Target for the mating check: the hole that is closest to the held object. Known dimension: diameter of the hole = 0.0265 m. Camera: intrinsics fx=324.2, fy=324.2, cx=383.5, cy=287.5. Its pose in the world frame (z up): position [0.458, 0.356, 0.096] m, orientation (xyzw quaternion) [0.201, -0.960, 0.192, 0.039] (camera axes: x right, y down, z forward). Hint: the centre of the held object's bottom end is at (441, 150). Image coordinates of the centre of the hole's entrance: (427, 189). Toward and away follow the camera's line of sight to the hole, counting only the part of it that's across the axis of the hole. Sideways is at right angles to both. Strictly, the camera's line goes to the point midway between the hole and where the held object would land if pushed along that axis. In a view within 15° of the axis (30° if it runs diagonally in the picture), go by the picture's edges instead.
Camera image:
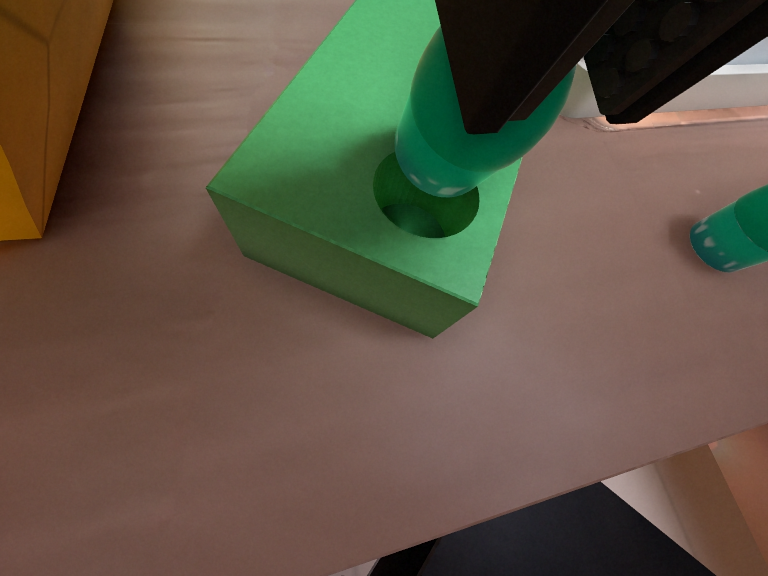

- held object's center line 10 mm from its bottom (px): (459, 127)
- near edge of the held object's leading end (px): (421, 192)
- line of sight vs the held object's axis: 34°
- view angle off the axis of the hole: 41°
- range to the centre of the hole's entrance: 8.3 cm
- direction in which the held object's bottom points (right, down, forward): [-0.20, 0.07, 0.98]
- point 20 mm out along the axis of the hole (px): (457, 121)
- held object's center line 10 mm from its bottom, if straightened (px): (456, 115)
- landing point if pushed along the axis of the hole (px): (436, 163)
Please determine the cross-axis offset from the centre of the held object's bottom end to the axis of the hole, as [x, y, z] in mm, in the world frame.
[-0.6, 8.9, 0.0]
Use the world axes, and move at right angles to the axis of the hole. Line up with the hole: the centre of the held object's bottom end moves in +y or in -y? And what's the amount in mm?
8.9 mm +y
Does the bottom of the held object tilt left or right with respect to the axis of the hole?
left
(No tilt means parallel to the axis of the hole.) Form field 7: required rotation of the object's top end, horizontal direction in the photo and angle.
Left, 9°
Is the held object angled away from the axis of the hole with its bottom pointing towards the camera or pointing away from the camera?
away
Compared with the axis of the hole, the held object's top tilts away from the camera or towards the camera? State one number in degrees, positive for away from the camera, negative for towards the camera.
-15
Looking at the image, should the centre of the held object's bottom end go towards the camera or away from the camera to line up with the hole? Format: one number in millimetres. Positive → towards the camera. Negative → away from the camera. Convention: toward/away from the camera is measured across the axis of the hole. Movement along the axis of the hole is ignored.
8.9
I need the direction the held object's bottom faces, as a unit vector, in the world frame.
[0.15, -0.25, -0.96]
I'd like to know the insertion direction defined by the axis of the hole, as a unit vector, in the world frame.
[0.00, 0.00, -1.00]
